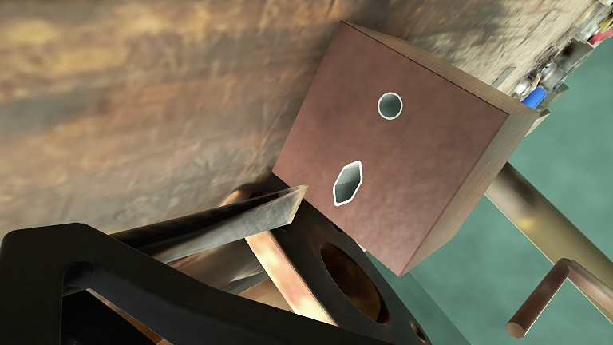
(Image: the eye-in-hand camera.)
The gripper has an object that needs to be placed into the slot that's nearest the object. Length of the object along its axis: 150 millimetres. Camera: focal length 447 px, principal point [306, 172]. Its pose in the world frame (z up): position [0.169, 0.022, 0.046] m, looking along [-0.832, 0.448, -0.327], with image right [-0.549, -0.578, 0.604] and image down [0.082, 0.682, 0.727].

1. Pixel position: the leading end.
[298, 203]
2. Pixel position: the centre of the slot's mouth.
[347, 183]
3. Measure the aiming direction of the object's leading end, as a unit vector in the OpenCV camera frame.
[0.60, -0.12, 0.79]
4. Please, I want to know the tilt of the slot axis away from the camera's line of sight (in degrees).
31°
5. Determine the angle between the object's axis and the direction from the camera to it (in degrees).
39°
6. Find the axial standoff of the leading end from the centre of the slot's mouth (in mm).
26.9 mm
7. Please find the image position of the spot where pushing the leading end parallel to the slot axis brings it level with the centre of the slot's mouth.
[339, 192]
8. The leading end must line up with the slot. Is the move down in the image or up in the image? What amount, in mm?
Up, 2.2 mm
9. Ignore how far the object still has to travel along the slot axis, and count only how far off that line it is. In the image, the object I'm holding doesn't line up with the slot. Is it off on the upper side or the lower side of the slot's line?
lower
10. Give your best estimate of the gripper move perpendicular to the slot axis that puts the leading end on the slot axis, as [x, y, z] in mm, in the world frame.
[0.2, -5.1, 0.3]
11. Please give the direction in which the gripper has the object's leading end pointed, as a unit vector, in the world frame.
[-1.00, -0.07, 0.01]
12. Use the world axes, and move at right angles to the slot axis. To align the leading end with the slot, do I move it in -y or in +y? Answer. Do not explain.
-y
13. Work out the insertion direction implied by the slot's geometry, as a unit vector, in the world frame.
[-1.00, -0.05, 0.00]
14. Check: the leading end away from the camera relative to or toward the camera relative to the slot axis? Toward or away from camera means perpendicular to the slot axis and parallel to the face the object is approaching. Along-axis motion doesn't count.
Away
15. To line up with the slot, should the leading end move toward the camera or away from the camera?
Toward
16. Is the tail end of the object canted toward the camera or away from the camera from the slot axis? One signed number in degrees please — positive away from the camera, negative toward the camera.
1
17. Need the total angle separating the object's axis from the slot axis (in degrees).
1°
